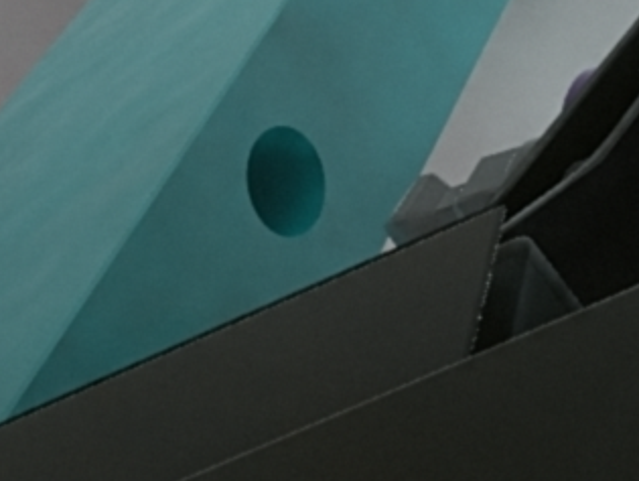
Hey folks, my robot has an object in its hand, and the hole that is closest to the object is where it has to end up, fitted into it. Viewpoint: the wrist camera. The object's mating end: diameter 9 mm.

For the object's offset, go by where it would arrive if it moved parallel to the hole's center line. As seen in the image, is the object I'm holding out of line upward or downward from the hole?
downward
